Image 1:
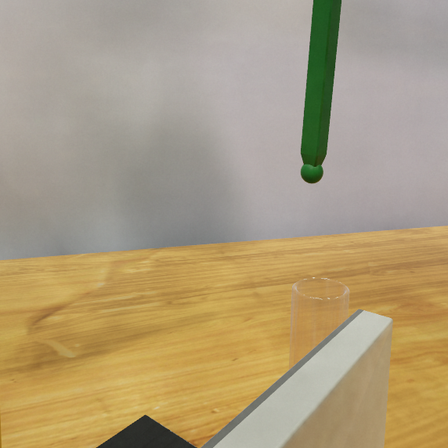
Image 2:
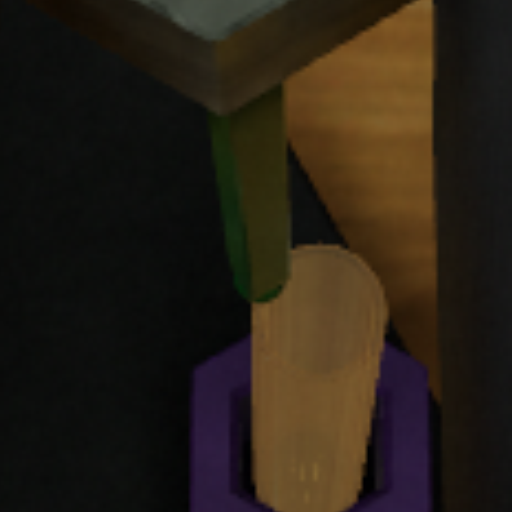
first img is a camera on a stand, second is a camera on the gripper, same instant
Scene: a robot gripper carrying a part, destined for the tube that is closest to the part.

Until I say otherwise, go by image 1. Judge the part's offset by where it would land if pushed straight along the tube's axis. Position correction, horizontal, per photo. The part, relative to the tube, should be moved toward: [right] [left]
Right
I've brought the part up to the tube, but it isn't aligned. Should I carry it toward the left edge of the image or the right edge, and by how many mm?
The right edge, 3.1 mm
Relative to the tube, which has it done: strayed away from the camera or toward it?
toward
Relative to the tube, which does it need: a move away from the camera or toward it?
away
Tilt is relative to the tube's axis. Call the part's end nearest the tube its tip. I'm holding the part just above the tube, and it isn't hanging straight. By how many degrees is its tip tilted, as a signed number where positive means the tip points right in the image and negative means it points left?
-3°
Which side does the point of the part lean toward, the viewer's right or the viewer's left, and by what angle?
The viewer's left, 3°
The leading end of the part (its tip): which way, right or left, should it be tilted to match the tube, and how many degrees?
Right, 3°
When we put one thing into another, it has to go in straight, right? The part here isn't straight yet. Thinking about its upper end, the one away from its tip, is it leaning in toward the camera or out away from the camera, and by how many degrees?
In toward the camera, 6 degrees.
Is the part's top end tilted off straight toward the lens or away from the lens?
Toward the lens, 6 degrees.
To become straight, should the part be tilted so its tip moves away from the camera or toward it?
It should be tilted so its tip moves toward the camera.
